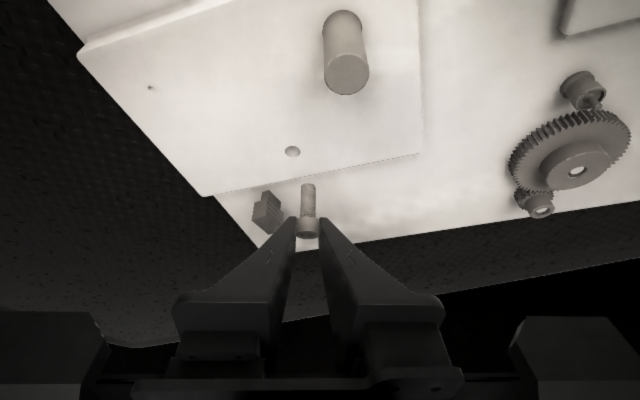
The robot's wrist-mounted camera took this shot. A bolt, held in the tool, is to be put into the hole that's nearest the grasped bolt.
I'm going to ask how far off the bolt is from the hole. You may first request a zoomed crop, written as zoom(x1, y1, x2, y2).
zoom(270, 110, 410, 250)
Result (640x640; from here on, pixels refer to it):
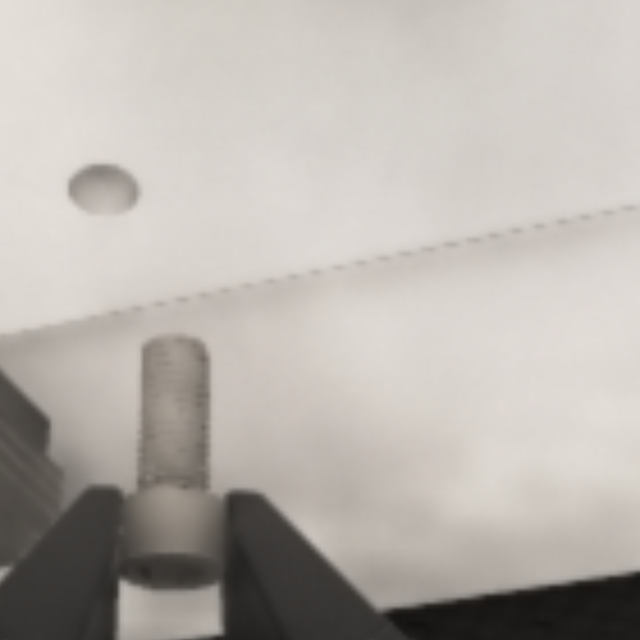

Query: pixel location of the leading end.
[175, 350]

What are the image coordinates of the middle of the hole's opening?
[103, 192]

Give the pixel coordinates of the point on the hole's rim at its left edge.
[68, 189]

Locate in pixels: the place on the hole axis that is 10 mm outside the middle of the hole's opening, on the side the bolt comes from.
[99, 246]

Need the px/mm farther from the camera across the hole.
5.8

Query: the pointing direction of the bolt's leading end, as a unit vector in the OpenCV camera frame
[0.00, -0.90, 0.44]

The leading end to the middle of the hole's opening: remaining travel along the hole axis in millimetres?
25 mm

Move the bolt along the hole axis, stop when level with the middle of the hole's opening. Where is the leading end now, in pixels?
[179, 207]

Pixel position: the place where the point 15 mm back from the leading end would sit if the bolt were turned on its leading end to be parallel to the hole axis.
[173, 449]

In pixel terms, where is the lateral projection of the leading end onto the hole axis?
[93, 336]

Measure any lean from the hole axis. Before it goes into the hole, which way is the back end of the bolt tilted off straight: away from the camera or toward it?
The back end is tilted 13° away from the camera.

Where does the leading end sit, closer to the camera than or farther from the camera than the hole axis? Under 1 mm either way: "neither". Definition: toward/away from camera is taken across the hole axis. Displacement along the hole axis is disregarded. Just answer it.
farther

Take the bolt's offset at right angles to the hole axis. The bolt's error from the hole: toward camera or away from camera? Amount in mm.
Away from camera, 2 mm.
